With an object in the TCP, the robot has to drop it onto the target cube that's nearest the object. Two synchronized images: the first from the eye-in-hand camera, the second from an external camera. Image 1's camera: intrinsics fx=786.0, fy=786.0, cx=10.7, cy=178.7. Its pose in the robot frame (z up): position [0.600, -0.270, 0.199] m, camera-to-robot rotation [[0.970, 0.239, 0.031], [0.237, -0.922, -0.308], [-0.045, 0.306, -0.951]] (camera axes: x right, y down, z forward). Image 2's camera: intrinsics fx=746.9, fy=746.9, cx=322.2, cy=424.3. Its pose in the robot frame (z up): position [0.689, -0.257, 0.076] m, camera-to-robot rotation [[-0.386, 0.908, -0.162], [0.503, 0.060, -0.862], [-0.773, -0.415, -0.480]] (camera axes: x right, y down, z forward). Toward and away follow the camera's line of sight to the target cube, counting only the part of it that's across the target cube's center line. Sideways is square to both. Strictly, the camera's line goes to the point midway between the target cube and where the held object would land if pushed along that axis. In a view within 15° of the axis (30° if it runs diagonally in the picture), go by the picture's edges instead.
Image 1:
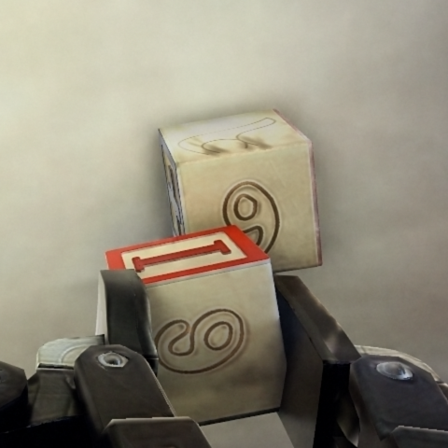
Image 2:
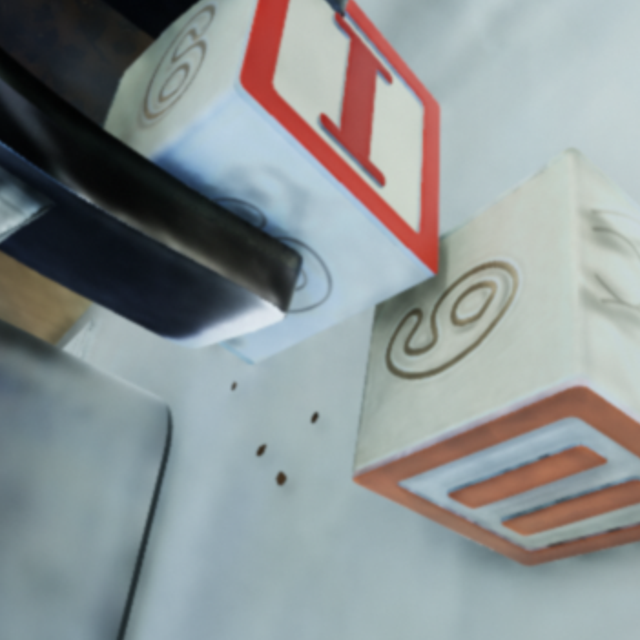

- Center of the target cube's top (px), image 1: [250, 216]
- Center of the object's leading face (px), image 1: [181, 301]
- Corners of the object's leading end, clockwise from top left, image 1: [104, 249], [235, 224], [256, 353], [128, 376]
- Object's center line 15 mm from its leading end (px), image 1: [193, 324]
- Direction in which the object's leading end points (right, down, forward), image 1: [0.04, -0.16, 0.99]
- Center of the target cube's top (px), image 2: [455, 318]
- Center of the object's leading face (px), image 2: [345, 239]
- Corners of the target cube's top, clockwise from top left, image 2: [375, 278], [574, 141], [583, 383], [346, 481]
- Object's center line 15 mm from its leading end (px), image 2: [262, 167]
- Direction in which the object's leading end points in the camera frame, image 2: [0.68, 0.43, 0.59]
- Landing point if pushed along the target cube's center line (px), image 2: [376, 261]
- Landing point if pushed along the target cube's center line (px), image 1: [177, 290]
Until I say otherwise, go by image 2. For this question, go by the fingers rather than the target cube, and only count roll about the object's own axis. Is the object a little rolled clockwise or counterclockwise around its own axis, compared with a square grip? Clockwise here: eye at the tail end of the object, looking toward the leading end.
Counterclockwise
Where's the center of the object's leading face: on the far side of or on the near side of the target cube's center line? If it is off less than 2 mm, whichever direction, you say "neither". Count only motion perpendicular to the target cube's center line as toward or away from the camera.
Far side
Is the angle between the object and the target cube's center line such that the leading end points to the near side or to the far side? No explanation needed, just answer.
Far side
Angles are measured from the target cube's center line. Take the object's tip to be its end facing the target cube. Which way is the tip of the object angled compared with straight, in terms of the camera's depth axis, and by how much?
Away from the camera, 7°
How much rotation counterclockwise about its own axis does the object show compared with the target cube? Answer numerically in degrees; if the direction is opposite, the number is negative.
2
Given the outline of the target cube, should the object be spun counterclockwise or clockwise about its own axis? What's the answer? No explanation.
Clockwise
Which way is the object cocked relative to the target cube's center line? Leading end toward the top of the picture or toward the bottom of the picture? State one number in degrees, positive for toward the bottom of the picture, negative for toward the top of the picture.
5
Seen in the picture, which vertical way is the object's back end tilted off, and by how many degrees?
Up, 5°
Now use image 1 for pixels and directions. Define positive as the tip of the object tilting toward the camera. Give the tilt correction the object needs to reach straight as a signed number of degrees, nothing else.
7
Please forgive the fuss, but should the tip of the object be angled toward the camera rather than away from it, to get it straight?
Yes
